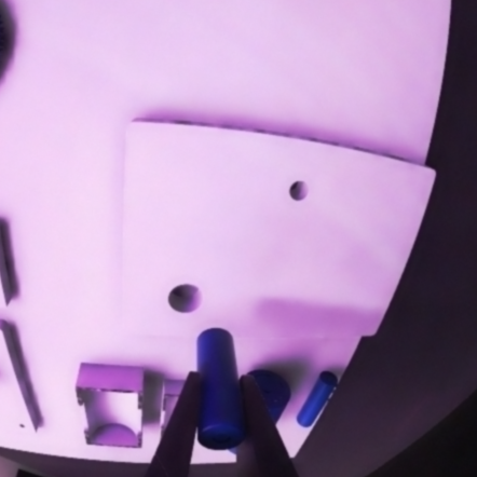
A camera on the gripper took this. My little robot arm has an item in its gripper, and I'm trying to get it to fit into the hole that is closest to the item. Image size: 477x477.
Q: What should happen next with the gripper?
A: Swing the item's back end 4° right and 2° away from the camera, pivoting on its leading end. Move the item 10 mm left and 3 mm toward the camera. Then push it straight in.
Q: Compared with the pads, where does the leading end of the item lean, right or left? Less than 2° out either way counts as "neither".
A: neither
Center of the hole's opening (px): (185, 298)
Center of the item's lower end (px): (214, 341)
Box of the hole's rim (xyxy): [168, 284, 203, 312]
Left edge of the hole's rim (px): (168, 301)
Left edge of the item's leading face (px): (196, 343)
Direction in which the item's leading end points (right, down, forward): [0.02, -0.47, 0.88]
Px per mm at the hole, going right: 2.1
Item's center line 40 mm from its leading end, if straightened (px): (228, 418)
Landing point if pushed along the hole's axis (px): (207, 301)
